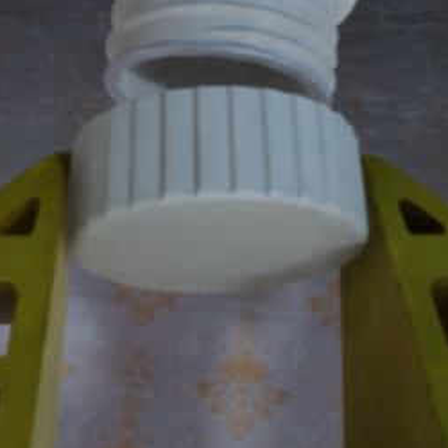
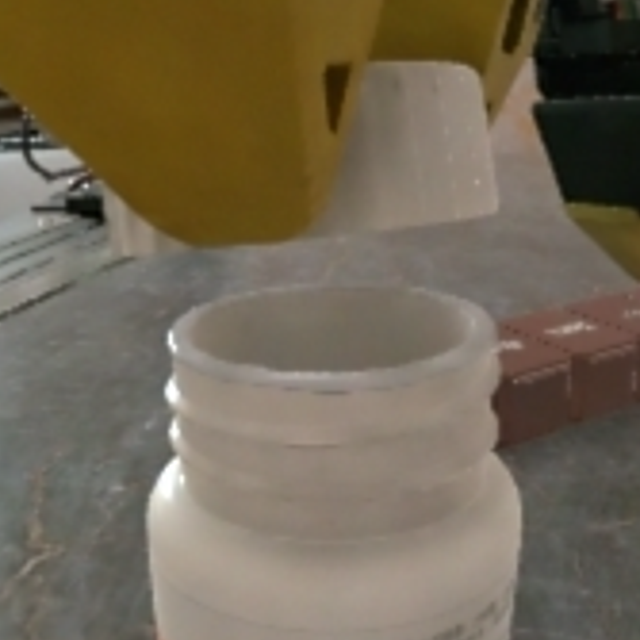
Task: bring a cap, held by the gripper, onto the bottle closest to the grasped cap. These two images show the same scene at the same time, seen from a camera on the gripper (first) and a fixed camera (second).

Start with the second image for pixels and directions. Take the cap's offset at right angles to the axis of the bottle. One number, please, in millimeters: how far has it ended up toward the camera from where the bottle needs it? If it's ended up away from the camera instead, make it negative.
-1.7 mm
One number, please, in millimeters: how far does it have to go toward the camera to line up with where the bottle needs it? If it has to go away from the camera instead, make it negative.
+1.7 mm
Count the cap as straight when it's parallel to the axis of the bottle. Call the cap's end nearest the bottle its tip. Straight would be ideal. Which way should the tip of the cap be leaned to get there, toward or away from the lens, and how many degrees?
Away from the lens, 9.2°
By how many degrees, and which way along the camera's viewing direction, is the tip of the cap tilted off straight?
9.2° toward the camera
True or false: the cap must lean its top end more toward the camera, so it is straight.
True
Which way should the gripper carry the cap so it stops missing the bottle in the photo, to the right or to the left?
It should carry it to the right.
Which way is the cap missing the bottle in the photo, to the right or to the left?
It's missing it to the left.
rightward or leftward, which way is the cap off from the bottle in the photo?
leftward
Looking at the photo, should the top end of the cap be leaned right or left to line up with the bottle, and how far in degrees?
Right, 3.9°
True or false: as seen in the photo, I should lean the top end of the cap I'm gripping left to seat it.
False
